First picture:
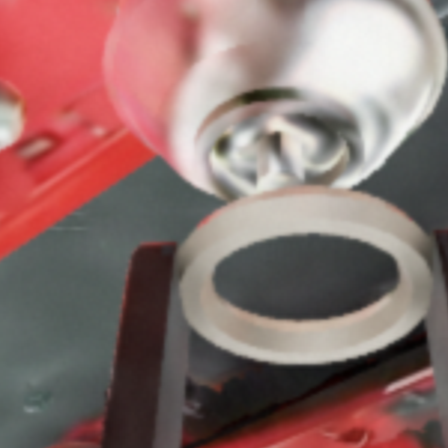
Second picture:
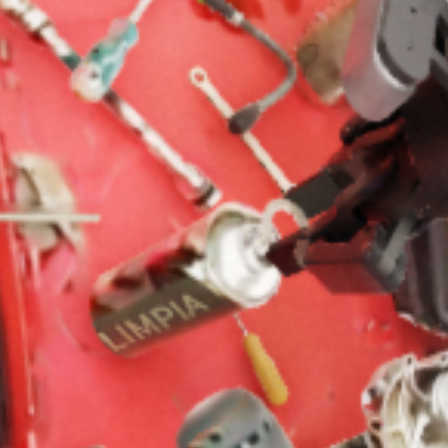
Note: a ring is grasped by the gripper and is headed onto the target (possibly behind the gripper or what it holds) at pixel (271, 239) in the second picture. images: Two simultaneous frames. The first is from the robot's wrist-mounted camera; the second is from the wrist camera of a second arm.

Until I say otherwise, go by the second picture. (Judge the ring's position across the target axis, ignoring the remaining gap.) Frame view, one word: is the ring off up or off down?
down
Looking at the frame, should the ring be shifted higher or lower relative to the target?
Higher
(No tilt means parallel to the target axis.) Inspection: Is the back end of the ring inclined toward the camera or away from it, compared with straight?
The back end is inclined 2° away from the camera.
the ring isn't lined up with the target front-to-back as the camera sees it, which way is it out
forward, toward the camera
